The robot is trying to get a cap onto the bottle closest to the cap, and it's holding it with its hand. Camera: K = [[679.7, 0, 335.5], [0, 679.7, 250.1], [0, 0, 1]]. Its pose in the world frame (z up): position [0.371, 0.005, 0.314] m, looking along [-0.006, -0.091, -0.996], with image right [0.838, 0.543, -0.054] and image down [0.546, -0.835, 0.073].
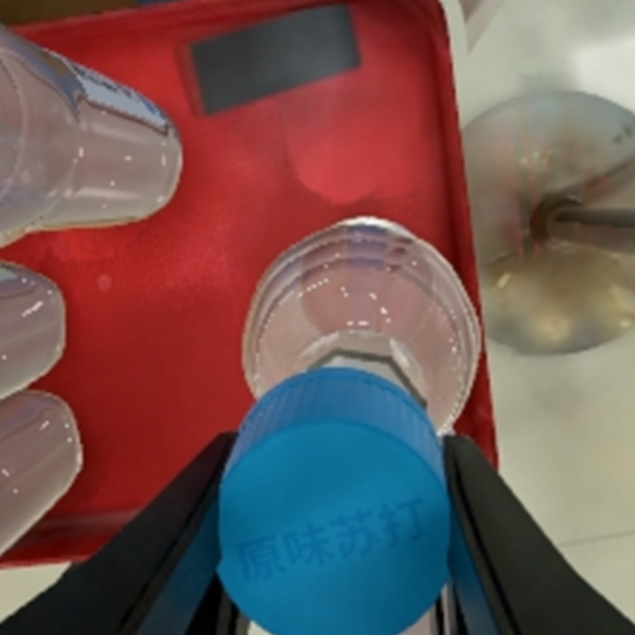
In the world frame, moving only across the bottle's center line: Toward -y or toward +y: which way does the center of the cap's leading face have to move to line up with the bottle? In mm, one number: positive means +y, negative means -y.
2.9
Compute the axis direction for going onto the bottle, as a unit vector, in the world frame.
[0.00, 0.00, -1.00]
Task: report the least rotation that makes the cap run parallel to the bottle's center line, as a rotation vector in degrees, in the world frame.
[-2, -2, 0]
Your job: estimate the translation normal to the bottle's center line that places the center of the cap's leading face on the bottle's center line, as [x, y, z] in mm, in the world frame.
[0.3, 2.9, 0.0]
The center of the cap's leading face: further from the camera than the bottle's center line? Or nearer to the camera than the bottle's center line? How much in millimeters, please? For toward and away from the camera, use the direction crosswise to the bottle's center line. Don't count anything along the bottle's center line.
Further, 2.5 mm
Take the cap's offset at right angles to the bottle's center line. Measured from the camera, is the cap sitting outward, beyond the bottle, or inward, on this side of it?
Outward
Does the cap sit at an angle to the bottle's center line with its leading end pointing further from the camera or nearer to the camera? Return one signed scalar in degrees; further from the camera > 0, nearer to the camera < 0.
-2
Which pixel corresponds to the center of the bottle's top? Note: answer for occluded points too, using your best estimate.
(353, 420)
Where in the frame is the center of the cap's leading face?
(337, 469)
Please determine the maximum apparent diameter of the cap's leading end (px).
213 px
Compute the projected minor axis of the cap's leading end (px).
202 px
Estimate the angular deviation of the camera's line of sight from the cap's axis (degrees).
25°
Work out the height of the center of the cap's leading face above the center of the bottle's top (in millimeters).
15.5 mm
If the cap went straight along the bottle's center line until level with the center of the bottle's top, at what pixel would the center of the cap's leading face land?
(342, 433)
